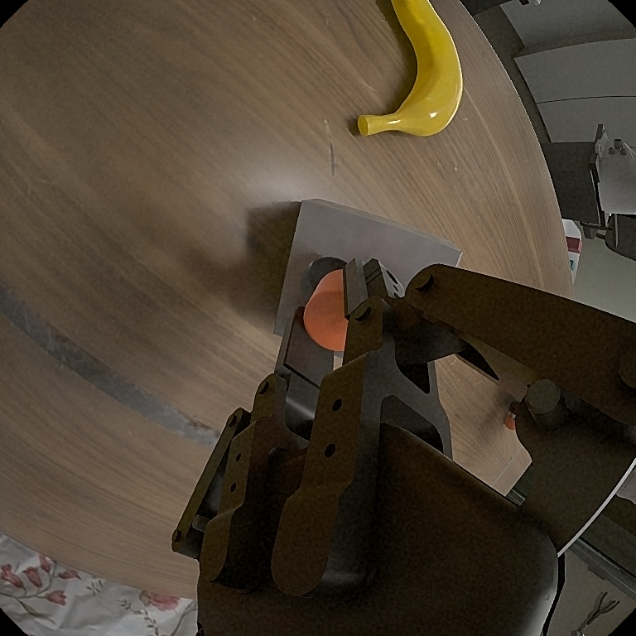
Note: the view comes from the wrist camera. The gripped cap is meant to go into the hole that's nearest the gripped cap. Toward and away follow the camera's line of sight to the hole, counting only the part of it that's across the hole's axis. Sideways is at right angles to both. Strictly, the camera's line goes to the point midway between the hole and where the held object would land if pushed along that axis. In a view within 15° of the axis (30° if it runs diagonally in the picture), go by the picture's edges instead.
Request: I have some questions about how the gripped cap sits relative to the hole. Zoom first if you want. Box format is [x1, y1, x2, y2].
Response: [260, 220, 430, 390]
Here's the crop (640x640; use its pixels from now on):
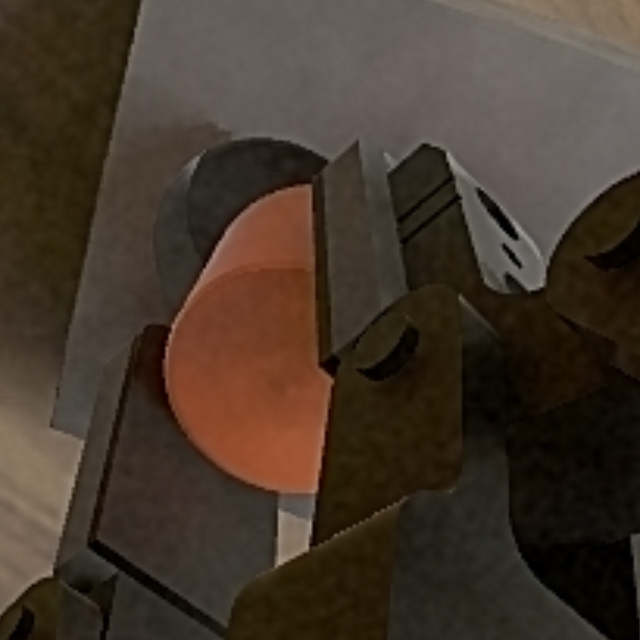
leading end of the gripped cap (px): (322, 292)
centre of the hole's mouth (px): (264, 251)
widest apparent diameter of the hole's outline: 231 px
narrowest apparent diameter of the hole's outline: 213 px
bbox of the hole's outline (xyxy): [153, 137, 379, 358]
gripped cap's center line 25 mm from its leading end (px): (288, 388)
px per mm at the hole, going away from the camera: 7.6
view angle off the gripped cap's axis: 24°
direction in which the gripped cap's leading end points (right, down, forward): [0.22, -0.44, 0.87]
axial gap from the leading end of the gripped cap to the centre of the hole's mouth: 2.9 mm
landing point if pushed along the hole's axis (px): (326, 284)
